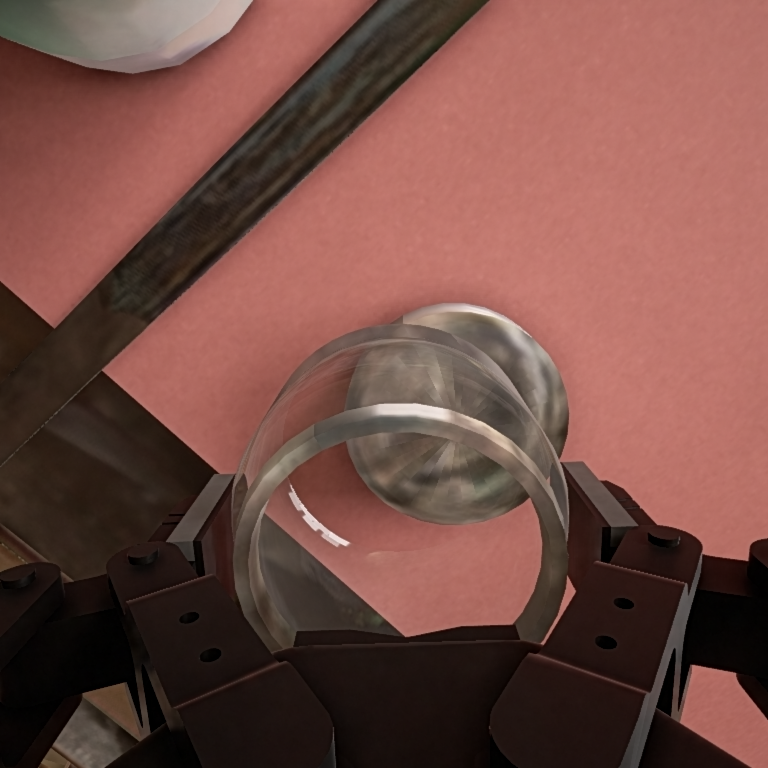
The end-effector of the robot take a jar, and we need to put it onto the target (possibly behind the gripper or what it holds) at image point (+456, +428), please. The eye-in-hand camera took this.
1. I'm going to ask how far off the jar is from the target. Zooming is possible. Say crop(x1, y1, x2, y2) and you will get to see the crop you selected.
crop(250, 290, 600, 640)
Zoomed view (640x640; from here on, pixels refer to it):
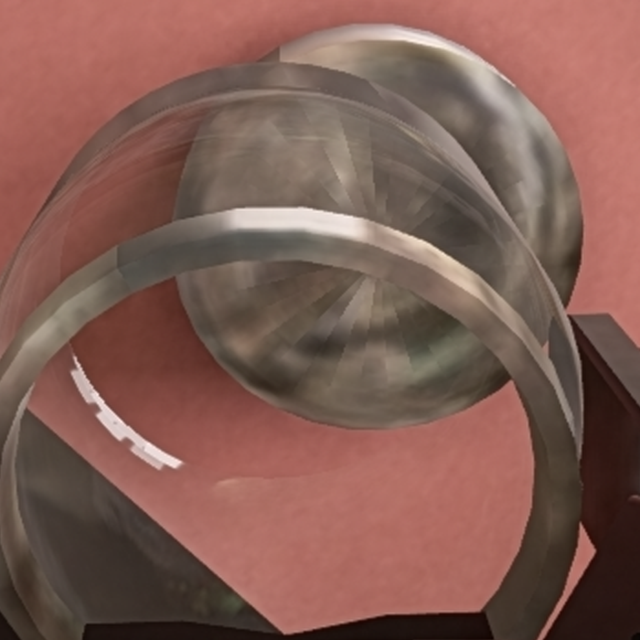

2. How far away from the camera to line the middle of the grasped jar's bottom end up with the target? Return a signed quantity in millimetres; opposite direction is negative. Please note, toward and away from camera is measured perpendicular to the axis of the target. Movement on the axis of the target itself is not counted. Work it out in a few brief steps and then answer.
Leading end at [271, 291], target at [377, 253]
Gap along the axis ≈ 7.1 mm
Pushed straight on, it lands at [271, 276]
Its miss has a component of 8.6 px farther from the camera
Scale that way ≈ 5.69 px/mm
Offset = 8.6 / 5.69 = 1.5 mm
=> -1.5

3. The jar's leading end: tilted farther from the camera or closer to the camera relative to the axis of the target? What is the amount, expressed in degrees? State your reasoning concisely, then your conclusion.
If it were straight, the jar would be seen about 21° from end-on
It's seen about 22° from end-on
Its back end leans 22 - 21 = 1° farther from the camera, so its leading end points closer to the camera
=> Closer, 1°

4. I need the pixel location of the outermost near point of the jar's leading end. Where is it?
[239, 74]

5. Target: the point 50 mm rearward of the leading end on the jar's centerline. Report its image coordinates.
[273, 455]

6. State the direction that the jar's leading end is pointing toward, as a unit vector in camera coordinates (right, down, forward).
[0.02, -0.28, 0.96]

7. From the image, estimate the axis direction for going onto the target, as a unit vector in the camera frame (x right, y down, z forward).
[0.02, -0.26, 0.97]

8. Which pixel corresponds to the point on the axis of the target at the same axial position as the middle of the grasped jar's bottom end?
[381, 268]

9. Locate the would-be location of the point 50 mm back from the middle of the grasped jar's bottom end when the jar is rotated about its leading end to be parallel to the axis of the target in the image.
[270, 446]

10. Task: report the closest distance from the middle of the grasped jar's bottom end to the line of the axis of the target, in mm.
18.1 mm
